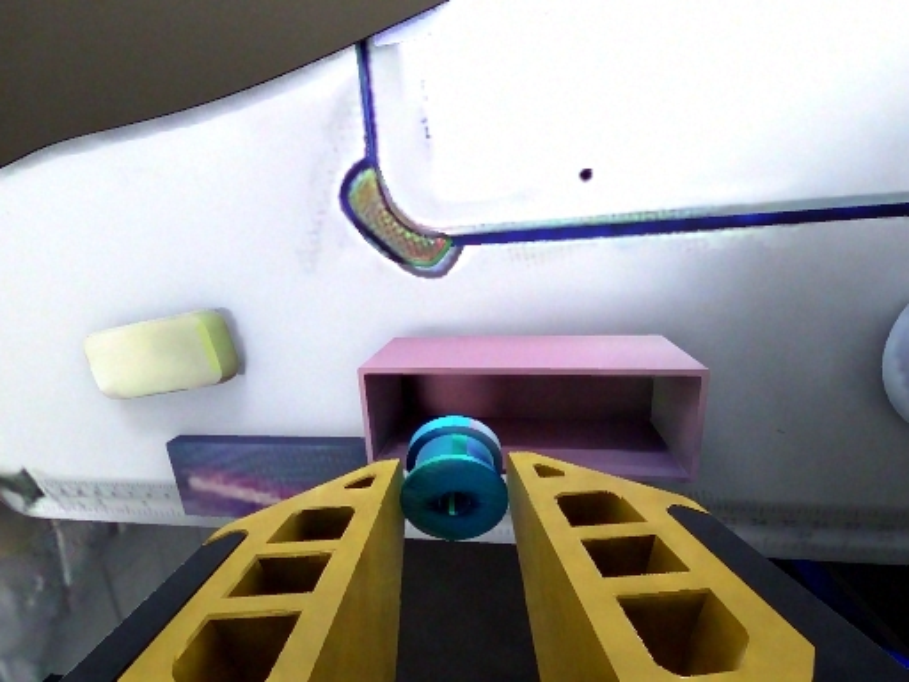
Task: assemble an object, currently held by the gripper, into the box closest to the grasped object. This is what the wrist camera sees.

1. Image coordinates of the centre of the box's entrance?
[521, 423]

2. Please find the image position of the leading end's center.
[454, 455]

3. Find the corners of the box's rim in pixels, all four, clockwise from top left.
[363, 372], [702, 375], [690, 477], [373, 463]

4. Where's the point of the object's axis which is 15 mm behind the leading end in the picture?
[454, 501]

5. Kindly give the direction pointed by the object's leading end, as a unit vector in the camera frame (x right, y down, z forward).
[0.01, -0.40, 0.91]

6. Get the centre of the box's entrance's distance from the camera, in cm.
11.6 cm

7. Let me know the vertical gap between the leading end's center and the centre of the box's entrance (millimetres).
15 mm

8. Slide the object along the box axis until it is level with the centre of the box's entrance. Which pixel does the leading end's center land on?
[462, 427]

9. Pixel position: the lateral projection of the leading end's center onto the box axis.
[522, 451]

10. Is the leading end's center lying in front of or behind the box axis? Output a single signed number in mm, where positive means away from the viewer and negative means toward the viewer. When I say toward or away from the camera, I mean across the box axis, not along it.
4

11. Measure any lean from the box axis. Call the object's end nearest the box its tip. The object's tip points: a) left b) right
a

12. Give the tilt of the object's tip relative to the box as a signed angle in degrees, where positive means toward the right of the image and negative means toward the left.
-9°

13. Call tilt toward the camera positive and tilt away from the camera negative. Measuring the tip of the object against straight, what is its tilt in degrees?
+8°
